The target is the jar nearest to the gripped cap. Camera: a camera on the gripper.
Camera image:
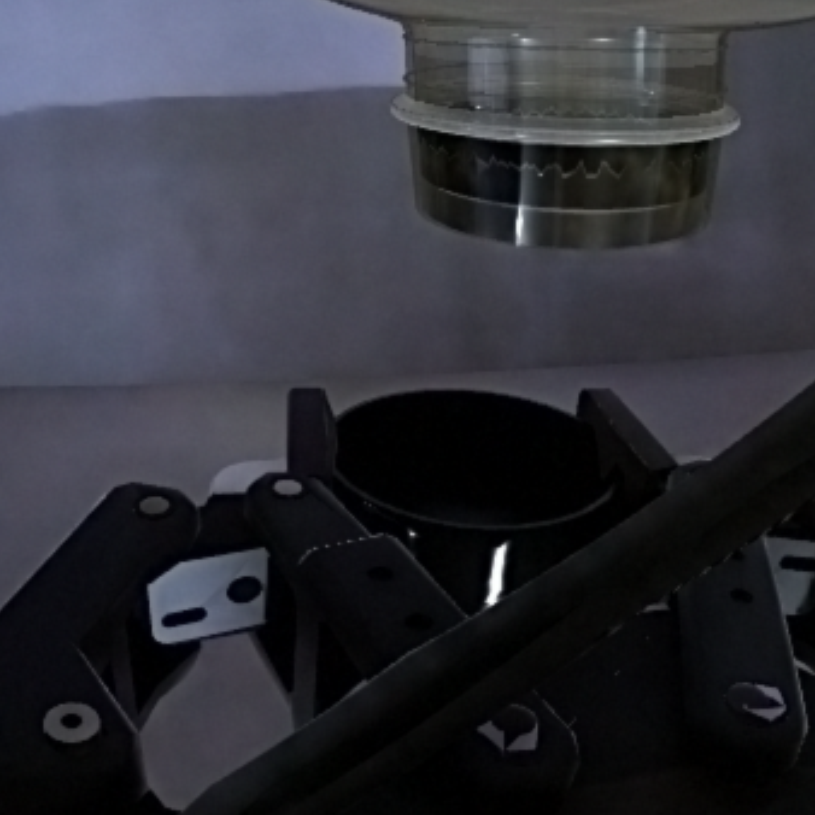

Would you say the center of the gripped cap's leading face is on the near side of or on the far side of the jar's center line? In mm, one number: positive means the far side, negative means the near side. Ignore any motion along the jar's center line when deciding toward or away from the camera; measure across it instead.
-6
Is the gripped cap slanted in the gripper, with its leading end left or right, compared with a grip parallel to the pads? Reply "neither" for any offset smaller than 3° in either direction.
neither
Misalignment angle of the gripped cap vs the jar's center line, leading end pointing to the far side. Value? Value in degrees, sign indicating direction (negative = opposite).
5
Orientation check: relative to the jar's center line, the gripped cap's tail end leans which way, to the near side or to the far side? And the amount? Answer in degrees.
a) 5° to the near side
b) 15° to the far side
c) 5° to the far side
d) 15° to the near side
a
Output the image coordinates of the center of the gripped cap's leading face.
[473, 448]
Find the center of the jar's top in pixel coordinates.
[562, 205]
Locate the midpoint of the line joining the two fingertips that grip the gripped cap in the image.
[450, 432]
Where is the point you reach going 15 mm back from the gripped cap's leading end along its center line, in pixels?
[463, 520]
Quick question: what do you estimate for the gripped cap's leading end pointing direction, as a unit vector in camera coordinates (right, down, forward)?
[0.02, -0.96, -0.28]
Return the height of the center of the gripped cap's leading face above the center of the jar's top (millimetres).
43 mm
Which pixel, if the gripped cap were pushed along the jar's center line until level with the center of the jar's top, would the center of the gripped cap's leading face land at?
[481, 212]
